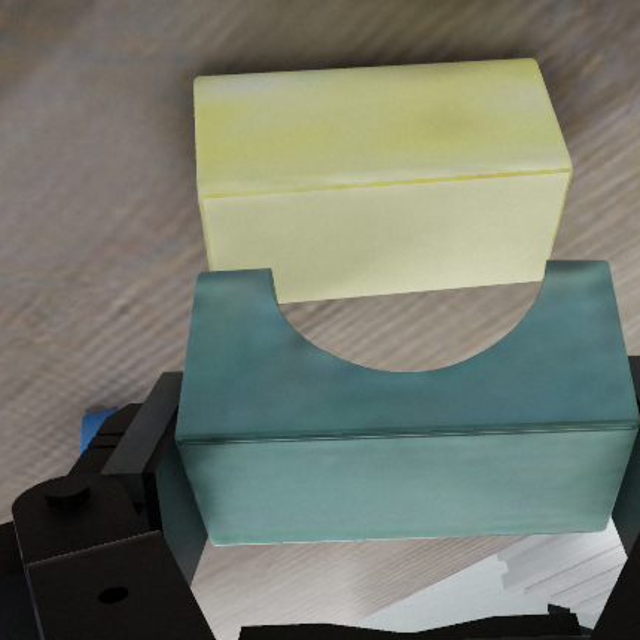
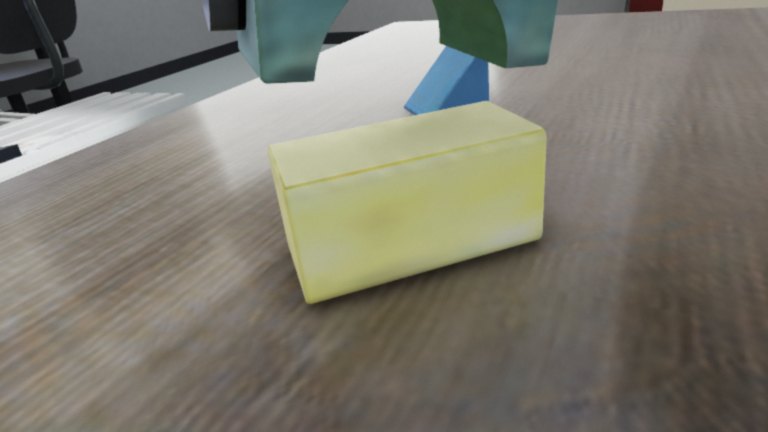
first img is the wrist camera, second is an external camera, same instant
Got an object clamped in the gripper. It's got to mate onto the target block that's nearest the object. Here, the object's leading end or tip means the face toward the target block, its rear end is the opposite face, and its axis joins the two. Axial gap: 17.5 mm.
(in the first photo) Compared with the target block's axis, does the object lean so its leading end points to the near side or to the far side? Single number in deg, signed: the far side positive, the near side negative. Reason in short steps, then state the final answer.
Leading end at (404, 328)
20 mm back along its center line: (406, 433)
If it were straight, that would be at (423, 436)
The difference has a component of 4.3 px to the near side
At about 3.42 px/mm, that's 4.3 / 3.42 = 1.3 mm
Its rear end leans asin(1.3 / 20) = 4° that way, so its leading end points to the far side
Final answer: 4
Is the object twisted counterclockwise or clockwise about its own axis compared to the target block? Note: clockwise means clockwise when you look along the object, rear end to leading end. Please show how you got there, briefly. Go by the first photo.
Across its leading end, its midline runs from (210, 333) to (595, 322)
Matched to the target block, that would run from (209, 327) to (594, 328)
So it's rolled about 3° counterclockwise
Final answer: Counterclockwise
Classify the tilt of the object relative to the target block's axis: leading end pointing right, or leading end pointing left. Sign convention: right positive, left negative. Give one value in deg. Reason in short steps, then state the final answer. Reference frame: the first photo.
Leading end at (404, 328)
20 mm back along its center line: (406, 433)
If it were straight, that would be at (423, 436)
The difference has a component of 15.5 px left
At about 6.82 px/mm, that's 15.5 / 6.82 = 2.3 mm
Its rear end leans asin(2.3 / 20) = 7° that way, so its leading end points right
Final answer: 7
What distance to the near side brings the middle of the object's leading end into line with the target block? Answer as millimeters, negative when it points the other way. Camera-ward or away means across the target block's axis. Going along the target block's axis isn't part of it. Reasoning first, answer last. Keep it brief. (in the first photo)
The first photo: leading end at (404, 328), target block at (387, 244)
The second photo: leading end at (391, 58), target block at (400, 136)
Let g be the gap along the axis, d the offset away from the first photo's camera, and s the offset to the right in the first photo
s ≈ 0.3 mm
In the first photo it looks 13.3 mm out along the axis: 0.75 g + 0.66 d = 13.3
In the second photo it looks 16.6 mm out along the axis: 0.94 g + 0.29 d - 0.15 s = 16.6
Solving: g = 17.7 mm, d = 0.0 mm
Final answer: 0.0
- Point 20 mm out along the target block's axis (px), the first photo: (404, 340)
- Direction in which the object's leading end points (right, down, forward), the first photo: [-0.04, -0.79, 0.61]
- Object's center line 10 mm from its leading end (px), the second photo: (393, 9)
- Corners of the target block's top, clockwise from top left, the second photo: (262, 144), (486, 98), (551, 127), (281, 188)
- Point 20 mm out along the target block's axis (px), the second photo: (392, 46)
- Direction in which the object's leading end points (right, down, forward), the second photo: [-0.03, 0.88, 0.47]
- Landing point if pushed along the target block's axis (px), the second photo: (399, 136)
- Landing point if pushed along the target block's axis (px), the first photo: (389, 245)
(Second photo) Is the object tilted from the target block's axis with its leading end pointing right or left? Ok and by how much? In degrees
7 degrees left
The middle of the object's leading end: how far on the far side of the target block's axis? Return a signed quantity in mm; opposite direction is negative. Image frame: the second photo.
0.0
